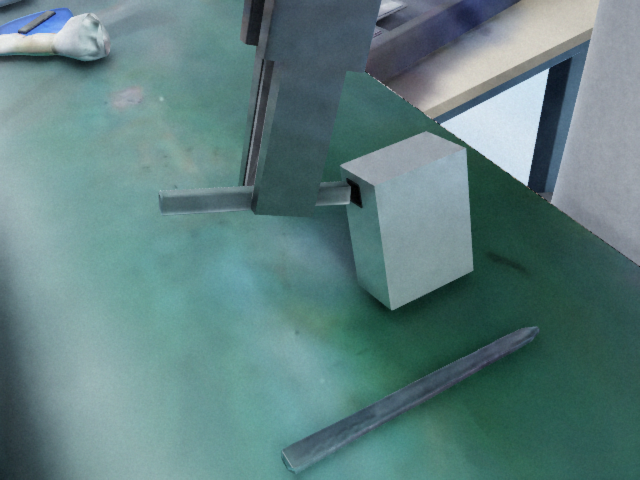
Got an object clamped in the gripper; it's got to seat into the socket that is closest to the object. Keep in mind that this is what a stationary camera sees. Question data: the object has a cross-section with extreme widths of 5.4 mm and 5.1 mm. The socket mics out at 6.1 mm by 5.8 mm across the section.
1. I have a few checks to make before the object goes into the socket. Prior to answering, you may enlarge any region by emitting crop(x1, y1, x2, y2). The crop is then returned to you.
crop(290, 140, 390, 240)
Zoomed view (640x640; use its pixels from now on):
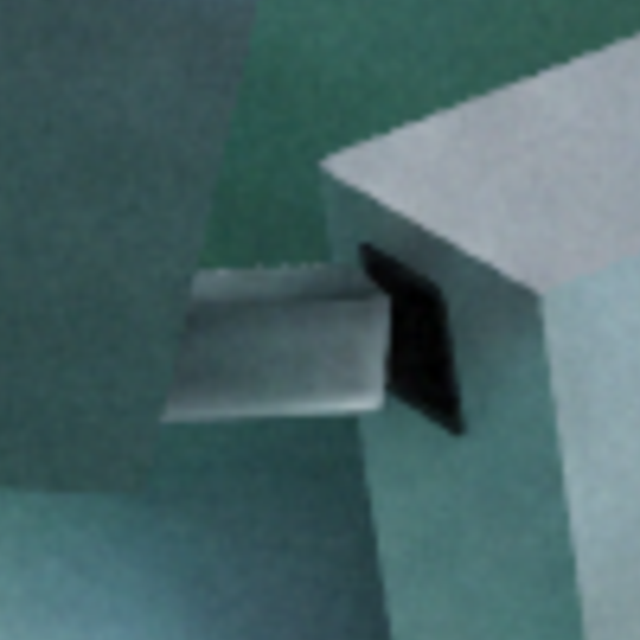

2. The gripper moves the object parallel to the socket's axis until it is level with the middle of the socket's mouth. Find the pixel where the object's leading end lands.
(390, 327)

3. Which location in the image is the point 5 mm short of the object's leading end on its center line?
(262, 342)

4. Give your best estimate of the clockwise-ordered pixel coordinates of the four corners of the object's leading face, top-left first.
(352, 258), (395, 296), (385, 414), (343, 374)

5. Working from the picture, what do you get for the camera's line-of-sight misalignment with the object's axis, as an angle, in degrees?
68°

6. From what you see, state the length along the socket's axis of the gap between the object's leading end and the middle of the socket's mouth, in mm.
1.1 mm

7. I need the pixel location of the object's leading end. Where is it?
(369, 336)

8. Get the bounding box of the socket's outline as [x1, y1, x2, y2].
[368, 257, 456, 422]

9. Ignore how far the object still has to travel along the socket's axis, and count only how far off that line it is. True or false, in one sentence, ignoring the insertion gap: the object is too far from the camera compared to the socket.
True, it is too far from the camera.

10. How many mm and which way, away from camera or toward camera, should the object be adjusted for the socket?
1.7 mm toward the camera.

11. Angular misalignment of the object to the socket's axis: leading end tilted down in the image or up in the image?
down

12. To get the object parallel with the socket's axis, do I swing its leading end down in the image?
no

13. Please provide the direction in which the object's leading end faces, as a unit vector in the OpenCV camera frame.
[0.94, -0.08, 0.33]

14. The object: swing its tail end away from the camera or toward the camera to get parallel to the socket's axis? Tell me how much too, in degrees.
toward, 2°

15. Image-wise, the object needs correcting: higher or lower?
Lower

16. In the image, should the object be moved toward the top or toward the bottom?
Bottom

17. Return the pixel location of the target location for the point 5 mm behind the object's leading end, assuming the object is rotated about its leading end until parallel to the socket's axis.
(271, 376)

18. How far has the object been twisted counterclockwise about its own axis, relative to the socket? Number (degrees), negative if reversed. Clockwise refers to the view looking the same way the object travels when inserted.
2

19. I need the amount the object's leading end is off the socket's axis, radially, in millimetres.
1.9 mm
